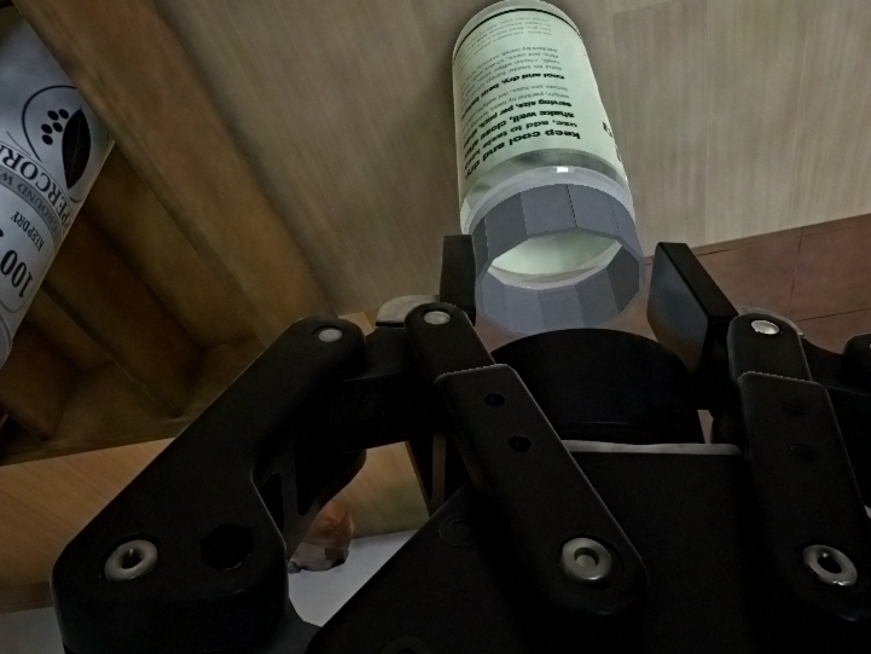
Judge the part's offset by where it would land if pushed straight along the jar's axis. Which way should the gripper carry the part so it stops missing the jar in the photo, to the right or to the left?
It should carry it to the right.
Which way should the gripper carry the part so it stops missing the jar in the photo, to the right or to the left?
It should carry it to the right.
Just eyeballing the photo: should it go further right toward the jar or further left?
It should go further right.
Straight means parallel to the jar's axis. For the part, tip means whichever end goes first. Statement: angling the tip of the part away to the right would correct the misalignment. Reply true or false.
false
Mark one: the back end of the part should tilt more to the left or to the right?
right
